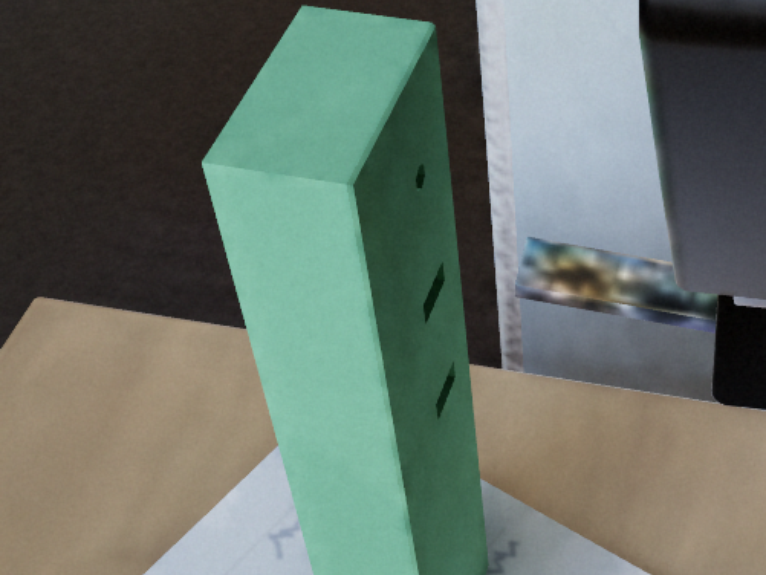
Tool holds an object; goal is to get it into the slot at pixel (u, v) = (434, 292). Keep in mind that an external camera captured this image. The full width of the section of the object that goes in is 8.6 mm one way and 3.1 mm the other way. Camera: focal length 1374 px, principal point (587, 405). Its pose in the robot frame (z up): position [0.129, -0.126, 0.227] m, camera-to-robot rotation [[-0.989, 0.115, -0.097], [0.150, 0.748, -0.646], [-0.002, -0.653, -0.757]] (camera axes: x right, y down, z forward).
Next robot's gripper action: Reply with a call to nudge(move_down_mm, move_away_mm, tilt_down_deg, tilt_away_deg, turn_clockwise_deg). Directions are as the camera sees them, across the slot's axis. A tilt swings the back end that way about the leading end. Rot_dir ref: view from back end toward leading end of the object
nudge(5.5, 6.5, -1, -6, 10)
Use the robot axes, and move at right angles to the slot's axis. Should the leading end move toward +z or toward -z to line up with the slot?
-z
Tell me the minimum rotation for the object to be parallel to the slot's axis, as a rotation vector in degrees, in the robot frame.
[2, 5, -3]
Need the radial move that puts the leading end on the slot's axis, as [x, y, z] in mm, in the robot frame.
[-0.2, -0.5, -8.5]
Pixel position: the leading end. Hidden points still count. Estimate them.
(520, 266)
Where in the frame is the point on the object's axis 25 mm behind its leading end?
(699, 299)
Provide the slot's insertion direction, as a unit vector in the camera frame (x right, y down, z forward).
[-0.97, -0.17, 0.15]
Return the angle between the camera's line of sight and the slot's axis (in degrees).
75°
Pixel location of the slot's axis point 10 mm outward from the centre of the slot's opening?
(501, 303)
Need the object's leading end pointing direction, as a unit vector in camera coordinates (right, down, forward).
[-0.98, -0.18, 0.03]
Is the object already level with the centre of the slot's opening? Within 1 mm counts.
No
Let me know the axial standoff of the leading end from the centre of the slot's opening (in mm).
13 mm
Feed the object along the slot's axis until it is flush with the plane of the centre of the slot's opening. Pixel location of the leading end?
(427, 251)
